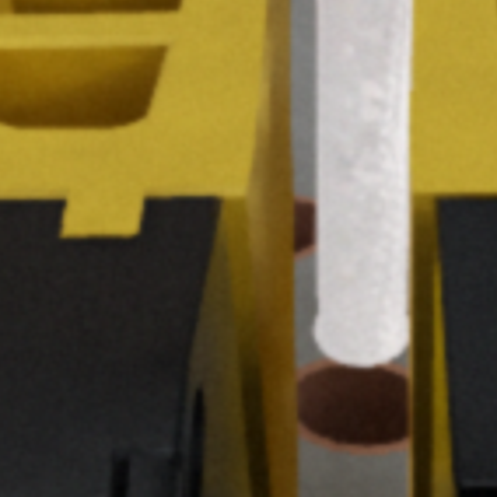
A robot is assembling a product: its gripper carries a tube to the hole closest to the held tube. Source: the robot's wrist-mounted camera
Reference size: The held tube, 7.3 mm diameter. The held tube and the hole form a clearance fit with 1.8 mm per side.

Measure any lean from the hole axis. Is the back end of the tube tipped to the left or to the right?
left
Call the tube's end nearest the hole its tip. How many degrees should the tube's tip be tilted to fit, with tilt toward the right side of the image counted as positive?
-4°
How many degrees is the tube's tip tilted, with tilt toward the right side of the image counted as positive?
4°
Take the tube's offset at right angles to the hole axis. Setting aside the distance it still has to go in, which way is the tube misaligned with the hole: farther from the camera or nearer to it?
Farther
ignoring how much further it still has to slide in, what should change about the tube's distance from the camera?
make it closer
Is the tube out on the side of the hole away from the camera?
Yes
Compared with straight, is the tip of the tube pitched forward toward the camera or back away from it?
The tip is pitched back away from the camera.
